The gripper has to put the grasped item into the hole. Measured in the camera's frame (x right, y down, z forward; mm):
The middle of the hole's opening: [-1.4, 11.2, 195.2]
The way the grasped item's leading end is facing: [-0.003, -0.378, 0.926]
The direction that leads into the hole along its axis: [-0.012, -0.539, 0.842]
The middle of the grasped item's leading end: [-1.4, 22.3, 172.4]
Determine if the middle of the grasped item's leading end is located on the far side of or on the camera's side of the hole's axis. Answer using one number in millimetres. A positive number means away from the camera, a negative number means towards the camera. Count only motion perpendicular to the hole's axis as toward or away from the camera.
-2.9
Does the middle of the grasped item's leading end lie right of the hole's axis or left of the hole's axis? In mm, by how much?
Left, 0.3 mm
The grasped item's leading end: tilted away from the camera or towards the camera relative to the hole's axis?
Away
